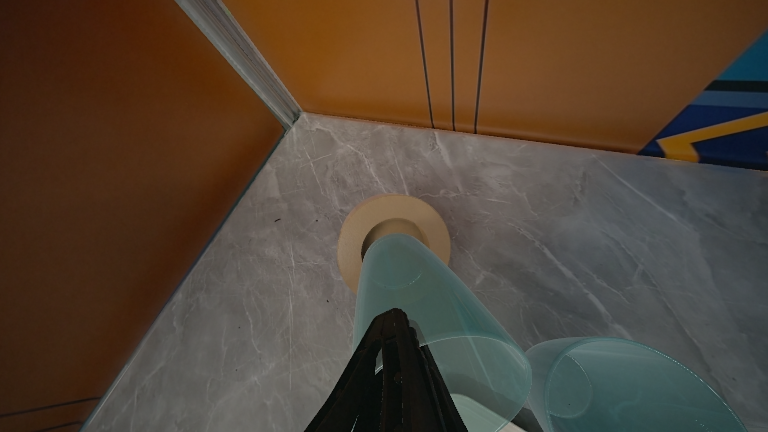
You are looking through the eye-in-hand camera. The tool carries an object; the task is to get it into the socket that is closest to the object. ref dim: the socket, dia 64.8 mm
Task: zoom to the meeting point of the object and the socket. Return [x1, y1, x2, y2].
[320, 180, 500, 360]
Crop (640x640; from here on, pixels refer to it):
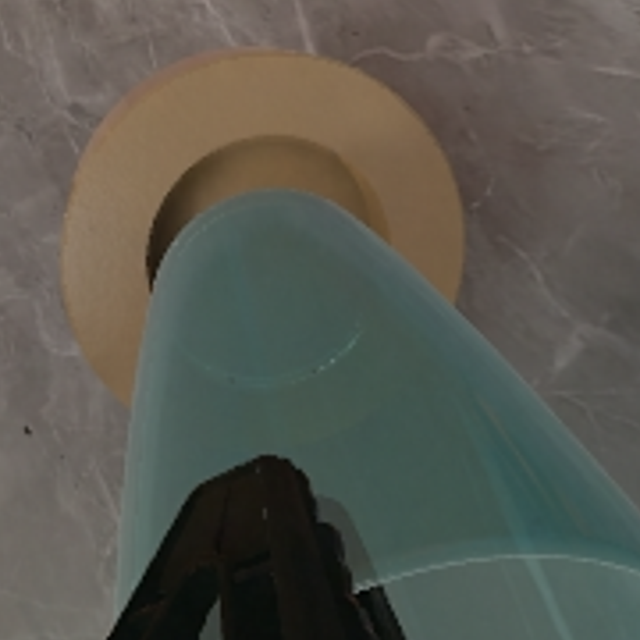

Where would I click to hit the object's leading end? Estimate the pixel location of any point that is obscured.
(266,288)

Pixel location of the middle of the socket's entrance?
(271,258)

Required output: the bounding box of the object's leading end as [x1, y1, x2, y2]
[154, 186, 375, 382]

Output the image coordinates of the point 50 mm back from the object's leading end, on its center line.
(314,426)

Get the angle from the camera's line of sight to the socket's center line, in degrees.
20.7 degrees

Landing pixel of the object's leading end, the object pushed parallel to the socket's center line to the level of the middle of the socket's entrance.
(260,278)

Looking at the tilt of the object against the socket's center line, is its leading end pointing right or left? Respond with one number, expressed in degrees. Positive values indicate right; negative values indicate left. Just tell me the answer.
0.5

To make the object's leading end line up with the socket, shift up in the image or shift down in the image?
up

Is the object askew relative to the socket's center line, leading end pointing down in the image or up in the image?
up

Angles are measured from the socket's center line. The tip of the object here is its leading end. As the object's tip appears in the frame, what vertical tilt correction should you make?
Tip tilted down

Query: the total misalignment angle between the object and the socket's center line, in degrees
12.4 degrees
